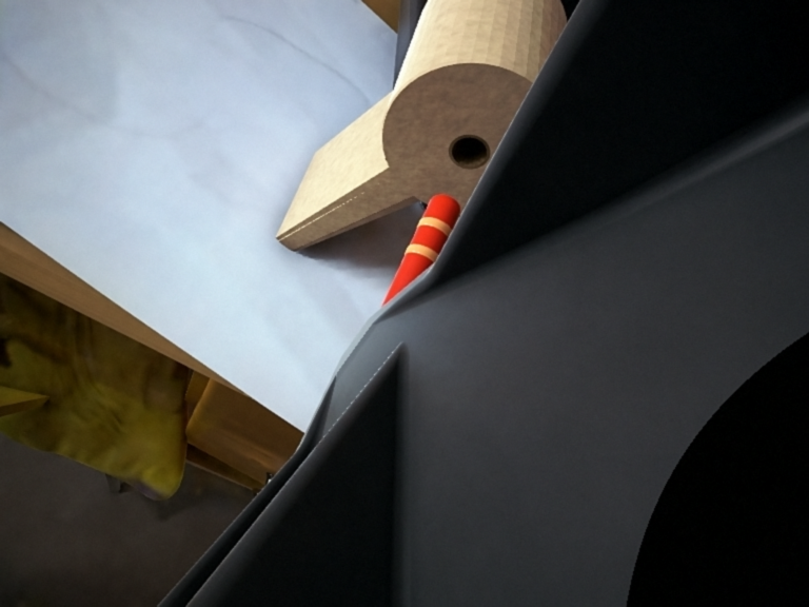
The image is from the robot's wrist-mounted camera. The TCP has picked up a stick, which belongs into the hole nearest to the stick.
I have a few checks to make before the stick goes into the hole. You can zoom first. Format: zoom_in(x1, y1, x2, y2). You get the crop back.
zoom_in(290, 120, 540, 370)
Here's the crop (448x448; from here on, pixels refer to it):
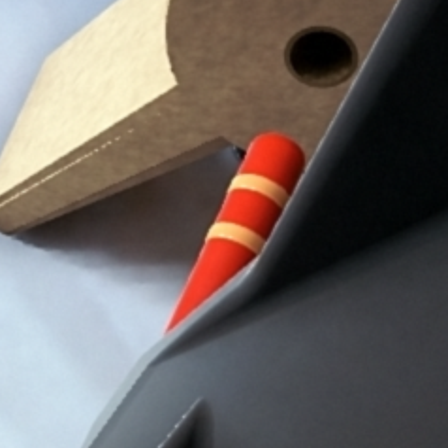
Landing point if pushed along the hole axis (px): (306, 27)
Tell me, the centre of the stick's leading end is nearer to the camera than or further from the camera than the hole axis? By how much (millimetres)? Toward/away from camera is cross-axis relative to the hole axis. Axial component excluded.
5 mm nearer
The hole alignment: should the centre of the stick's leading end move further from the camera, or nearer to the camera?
Further
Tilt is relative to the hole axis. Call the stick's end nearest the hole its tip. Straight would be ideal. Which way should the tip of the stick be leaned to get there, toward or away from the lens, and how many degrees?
Away from the lens, 12°
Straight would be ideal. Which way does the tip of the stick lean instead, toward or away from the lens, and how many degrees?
Toward the lens, 12°
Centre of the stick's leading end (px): (281, 146)
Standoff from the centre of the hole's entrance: 23 mm
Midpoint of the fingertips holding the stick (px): (160, 408)
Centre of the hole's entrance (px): (320, 58)
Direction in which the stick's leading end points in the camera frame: [0.39, -0.87, 0.30]
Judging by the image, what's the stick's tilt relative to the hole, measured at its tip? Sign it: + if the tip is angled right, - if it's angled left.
11°
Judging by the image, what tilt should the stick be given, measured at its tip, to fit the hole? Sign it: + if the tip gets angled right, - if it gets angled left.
-11°
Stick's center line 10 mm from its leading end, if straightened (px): (269, 208)
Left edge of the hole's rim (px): (289, 52)
